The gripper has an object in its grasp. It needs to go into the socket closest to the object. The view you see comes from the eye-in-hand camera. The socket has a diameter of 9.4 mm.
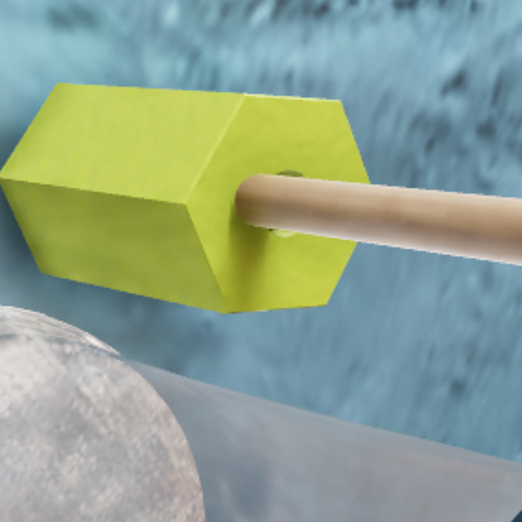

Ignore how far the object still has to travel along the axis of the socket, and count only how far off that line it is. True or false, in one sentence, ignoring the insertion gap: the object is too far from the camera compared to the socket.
False, it is not too far from the camera.

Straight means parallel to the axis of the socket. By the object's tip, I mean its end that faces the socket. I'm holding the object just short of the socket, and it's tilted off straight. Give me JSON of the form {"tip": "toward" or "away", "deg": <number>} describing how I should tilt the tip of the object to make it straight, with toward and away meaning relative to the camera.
{"tip": "toward", "deg": 9}

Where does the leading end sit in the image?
[255, 199]

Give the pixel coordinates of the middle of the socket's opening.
[287, 203]

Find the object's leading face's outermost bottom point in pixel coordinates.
[251, 225]

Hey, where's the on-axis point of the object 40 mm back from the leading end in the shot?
[431, 221]

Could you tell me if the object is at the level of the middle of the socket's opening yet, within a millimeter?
Yes

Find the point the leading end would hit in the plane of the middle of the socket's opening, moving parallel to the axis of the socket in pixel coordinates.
[252, 199]

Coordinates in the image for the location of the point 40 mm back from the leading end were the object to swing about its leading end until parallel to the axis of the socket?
[470, 228]
